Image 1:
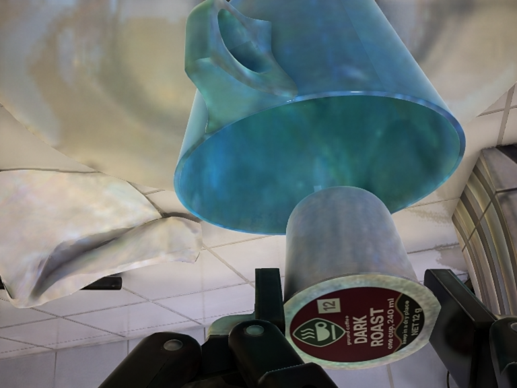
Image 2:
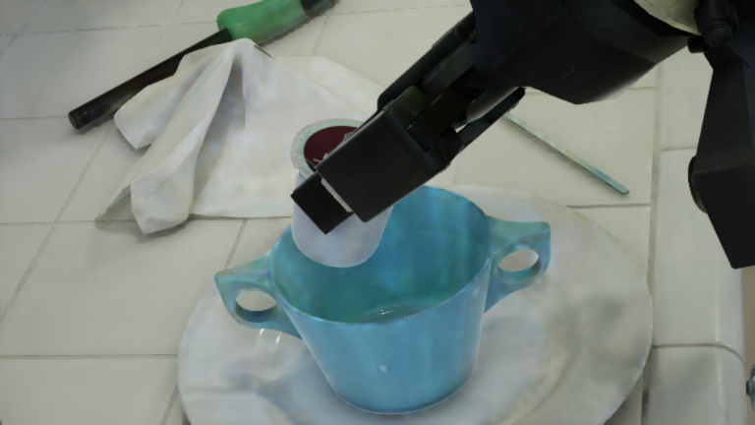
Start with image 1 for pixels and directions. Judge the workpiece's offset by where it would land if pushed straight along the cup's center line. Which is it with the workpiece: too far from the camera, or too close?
Too far from the camera, 18.1 mm.
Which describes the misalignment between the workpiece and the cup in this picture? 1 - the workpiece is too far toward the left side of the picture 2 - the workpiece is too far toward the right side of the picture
2
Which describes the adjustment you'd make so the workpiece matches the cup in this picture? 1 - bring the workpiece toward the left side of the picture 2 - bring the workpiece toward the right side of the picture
1
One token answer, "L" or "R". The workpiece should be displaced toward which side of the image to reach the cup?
L
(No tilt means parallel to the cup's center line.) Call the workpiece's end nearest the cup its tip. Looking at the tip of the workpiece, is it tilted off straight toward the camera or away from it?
Away
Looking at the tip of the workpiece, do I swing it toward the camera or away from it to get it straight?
Toward
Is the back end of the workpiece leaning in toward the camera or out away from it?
toward
